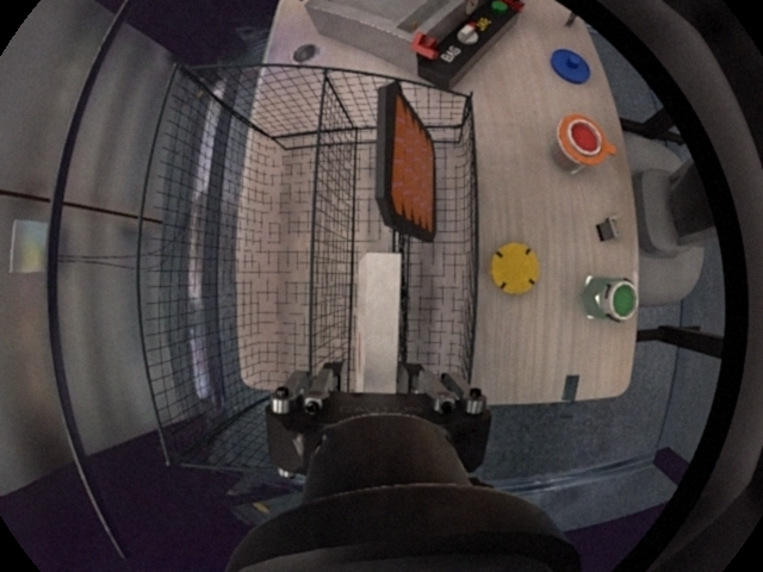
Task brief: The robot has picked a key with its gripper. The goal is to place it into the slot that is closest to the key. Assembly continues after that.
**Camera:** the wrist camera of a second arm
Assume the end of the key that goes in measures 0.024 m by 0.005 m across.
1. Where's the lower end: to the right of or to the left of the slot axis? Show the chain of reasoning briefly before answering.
Lower end at [518, 3], slot at [509, 3]
Gap along the axis ≈ 8.3 mm
Pushed straight in, it lands at [517, 6]
Its miss has a component of 8.9 px to the right
Scale that way ≈ 0.6 px/mm
Offset = 8.9 / 0.6 = 14.8 mm
=> right
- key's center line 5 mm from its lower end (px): [518, 1]
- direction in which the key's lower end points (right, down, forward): [0.29, 0.25, 0.92]
